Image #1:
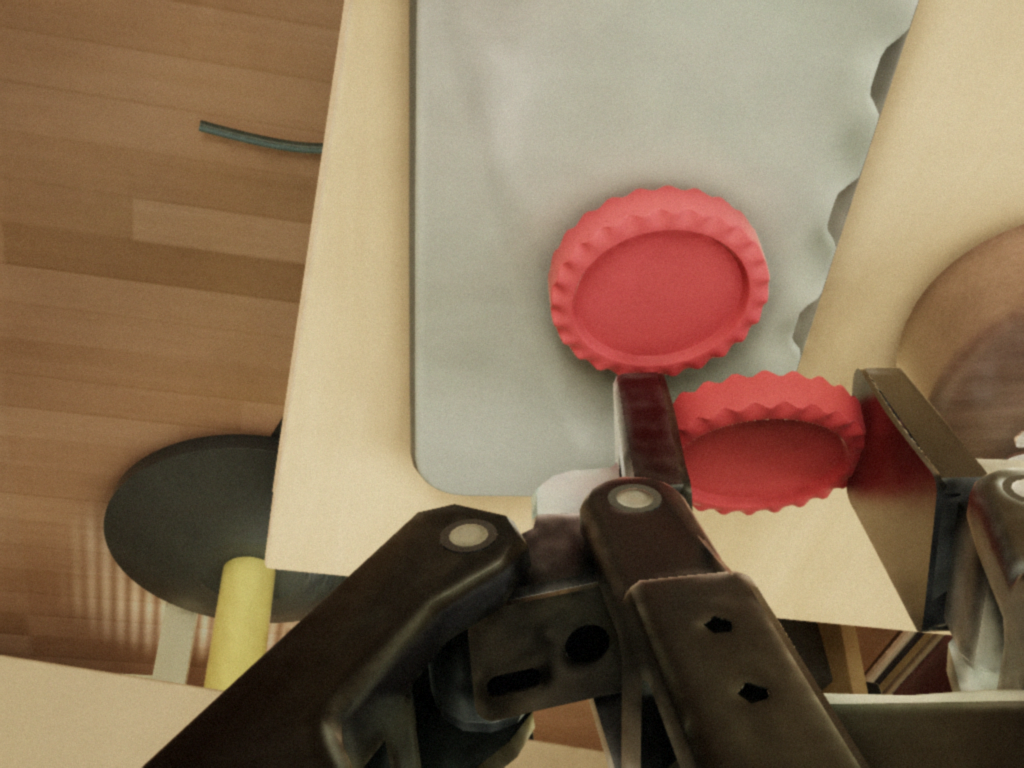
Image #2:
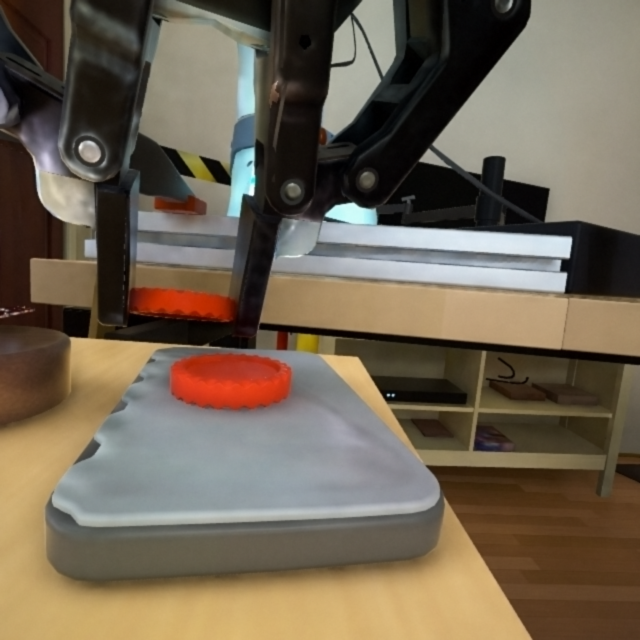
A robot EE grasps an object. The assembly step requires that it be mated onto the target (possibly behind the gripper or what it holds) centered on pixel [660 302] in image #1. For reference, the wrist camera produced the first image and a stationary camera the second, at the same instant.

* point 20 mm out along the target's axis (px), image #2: (237, 292)
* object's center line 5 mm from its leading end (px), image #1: (757, 458)

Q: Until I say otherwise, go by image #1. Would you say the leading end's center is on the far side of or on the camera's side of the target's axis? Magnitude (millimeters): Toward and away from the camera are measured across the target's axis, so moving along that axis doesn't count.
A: far side, 20.0 mm

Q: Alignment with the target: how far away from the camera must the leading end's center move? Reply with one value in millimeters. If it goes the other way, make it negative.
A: -20.0
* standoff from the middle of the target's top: 10.5 mm
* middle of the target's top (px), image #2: (233, 366)
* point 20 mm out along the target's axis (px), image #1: (682, 400)
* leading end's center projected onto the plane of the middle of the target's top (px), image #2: (181, 351)
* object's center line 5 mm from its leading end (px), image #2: (183, 300)
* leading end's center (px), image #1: (753, 429)
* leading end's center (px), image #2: (182, 316)

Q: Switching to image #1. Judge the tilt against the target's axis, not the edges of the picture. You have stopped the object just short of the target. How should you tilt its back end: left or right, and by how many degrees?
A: Right, 5.9°
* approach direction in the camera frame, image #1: [-0.05, -0.71, 0.71]
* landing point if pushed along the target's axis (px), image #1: (740, 380)

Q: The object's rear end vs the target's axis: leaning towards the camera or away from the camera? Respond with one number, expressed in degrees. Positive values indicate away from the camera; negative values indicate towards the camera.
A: 10.0

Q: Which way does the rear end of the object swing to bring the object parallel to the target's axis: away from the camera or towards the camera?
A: towards
